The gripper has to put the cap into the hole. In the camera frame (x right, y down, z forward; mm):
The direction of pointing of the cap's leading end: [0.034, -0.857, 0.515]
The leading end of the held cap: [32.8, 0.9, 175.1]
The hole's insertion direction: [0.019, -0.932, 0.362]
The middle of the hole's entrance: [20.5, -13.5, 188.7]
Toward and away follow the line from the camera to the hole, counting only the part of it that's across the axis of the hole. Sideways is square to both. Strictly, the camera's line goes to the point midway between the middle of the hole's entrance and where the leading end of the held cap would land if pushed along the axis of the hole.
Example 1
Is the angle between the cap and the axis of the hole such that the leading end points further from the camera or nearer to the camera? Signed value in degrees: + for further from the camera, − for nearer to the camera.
9.8
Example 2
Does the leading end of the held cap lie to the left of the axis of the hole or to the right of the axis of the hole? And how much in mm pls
Right, 14 mm
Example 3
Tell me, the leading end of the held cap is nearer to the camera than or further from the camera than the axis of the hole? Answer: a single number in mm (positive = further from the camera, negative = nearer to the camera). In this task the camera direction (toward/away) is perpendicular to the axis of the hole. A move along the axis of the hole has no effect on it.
-5
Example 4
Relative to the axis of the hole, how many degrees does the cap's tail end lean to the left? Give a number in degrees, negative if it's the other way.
-0.6
